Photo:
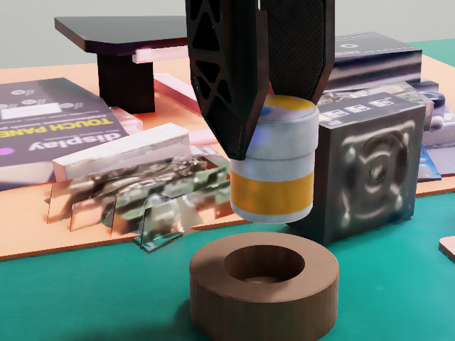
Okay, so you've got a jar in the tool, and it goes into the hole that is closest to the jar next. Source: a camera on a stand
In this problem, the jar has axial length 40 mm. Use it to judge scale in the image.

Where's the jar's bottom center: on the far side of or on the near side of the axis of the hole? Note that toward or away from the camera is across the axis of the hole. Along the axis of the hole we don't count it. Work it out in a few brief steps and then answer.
Bottom at [271, 207], hole at [263, 263]
Gap along the axis ≈ 25.0 mm
Pushed straight in, it lands at [270, 266]
Its miss has a component of 2.9 px to the near side
Scale that way ≈ 1.2 px/mm
Offset = 2.9 / 1.2 = 2.4 mm
So: Near side

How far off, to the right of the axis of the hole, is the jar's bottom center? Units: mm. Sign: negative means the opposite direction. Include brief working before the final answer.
Bottom at [271, 207], hole at [263, 263]
Gap along the axis ≈ 25.0 mm
Pushed straight in, it lands at [270, 266]
Its miss has a component of 7.1 px right
Scale that way ≈ 2.58 px/mm
Offset = 7.1 / 2.58 = 2.8 mm
So: +2.8

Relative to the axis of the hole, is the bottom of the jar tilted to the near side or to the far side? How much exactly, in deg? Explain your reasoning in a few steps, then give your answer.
If it were straight, the jar would be seen about 66° from end-on
It's seen about 66° from end-on
Its top leans 66 - 66 = 0°
So: 0°

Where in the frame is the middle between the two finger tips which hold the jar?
[273, 149]

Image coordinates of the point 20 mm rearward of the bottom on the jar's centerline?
[272, 157]

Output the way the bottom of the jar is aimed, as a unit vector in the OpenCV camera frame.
[0.00, 0.93, 0.37]

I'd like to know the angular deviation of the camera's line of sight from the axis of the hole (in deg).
63

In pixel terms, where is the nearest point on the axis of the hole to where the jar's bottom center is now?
[264, 204]

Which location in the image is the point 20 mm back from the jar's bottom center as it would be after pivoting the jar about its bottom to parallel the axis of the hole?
[271, 157]
